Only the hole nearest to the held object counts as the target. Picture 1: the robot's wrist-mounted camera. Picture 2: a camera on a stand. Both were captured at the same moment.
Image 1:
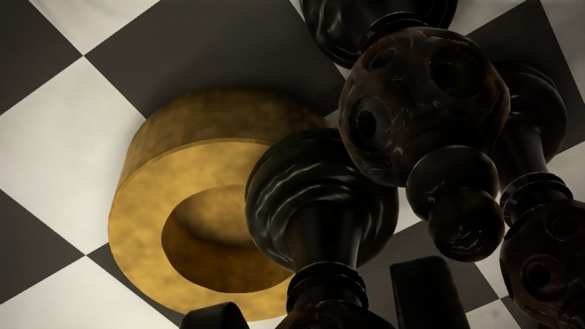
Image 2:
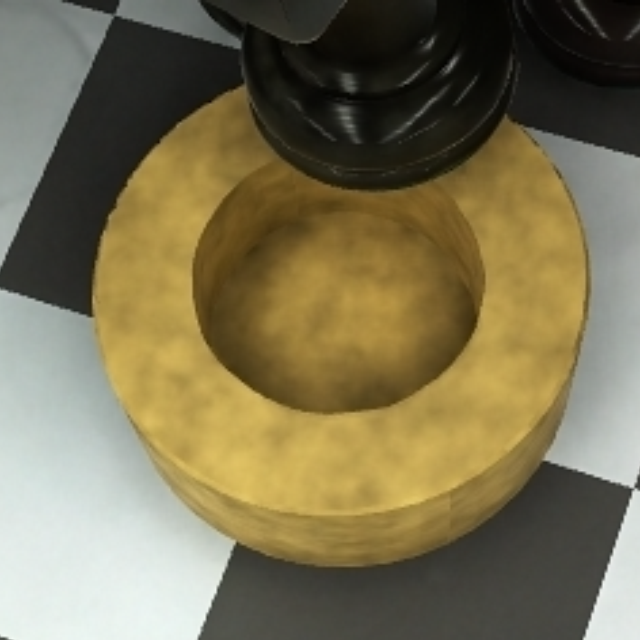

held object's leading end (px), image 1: (321, 192)
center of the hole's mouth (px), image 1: (236, 243)
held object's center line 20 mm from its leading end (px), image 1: (327, 264)
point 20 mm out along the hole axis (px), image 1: (233, 322)
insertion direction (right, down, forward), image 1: [-0.05, -0.61, 0.79]
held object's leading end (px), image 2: (382, 78)
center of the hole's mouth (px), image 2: (336, 276)
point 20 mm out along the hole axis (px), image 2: (324, 177)
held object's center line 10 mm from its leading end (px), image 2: (370, 17)
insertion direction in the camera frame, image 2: [0.11, 0.28, 0.95]
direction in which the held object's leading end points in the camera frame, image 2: [0.20, 0.33, 0.92]
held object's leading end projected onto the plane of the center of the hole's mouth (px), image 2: (383, 90)
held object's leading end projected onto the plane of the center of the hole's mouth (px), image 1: (320, 185)
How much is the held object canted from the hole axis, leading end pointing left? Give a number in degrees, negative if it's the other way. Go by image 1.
-2
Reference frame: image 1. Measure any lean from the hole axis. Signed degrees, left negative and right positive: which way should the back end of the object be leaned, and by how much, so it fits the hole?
+2°
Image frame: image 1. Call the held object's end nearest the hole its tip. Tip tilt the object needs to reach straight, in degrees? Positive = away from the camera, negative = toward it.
-5°
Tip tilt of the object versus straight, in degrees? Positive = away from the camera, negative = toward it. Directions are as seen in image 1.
+5°
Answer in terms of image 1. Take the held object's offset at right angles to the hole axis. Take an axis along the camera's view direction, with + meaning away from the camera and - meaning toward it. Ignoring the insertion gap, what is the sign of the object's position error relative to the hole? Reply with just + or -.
-
